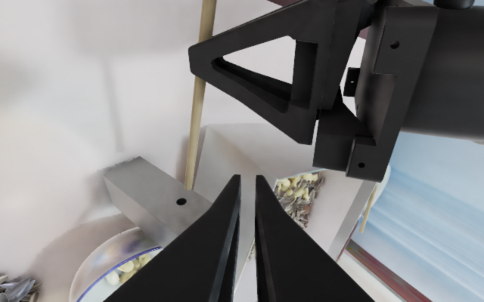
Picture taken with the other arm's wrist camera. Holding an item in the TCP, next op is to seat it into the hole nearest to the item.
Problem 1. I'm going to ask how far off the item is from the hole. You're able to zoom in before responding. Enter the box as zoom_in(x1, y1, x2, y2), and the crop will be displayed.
zoom_in(140, 120, 240, 220)
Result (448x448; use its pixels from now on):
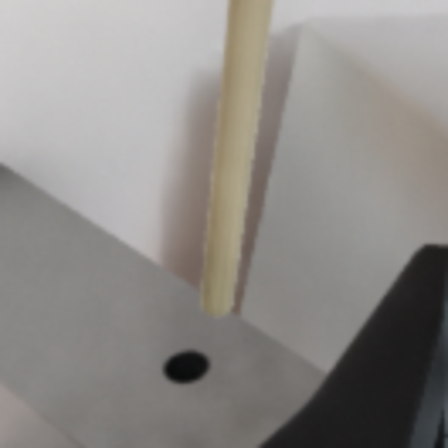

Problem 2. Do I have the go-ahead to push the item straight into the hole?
Not yet. Tilt the item's rear end 10 degrees left and 4 degrees farther from the camera, pivoting on its leading end. Move the item 6.6 mm left and 0.9 mm closer to the camera. Then slide it straight in.

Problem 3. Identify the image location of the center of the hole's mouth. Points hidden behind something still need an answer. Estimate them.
[186, 367]

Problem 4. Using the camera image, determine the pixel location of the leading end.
[215, 308]

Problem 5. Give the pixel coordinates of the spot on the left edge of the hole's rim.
[165, 371]

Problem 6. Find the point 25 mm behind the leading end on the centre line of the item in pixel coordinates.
[228, 200]

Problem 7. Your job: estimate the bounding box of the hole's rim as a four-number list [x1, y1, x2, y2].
[165, 352, 207, 382]

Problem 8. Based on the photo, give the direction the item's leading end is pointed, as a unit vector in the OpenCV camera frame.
[-0.19, 0.79, 0.58]

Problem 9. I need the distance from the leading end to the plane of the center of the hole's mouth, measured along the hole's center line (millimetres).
11.6

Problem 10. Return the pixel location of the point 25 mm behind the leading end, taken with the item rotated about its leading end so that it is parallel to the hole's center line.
[199, 195]

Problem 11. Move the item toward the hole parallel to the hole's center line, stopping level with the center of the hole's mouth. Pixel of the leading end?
[222, 356]

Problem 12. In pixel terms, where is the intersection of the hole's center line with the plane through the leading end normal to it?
[178, 319]

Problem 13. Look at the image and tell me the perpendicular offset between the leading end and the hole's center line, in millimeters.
6.6
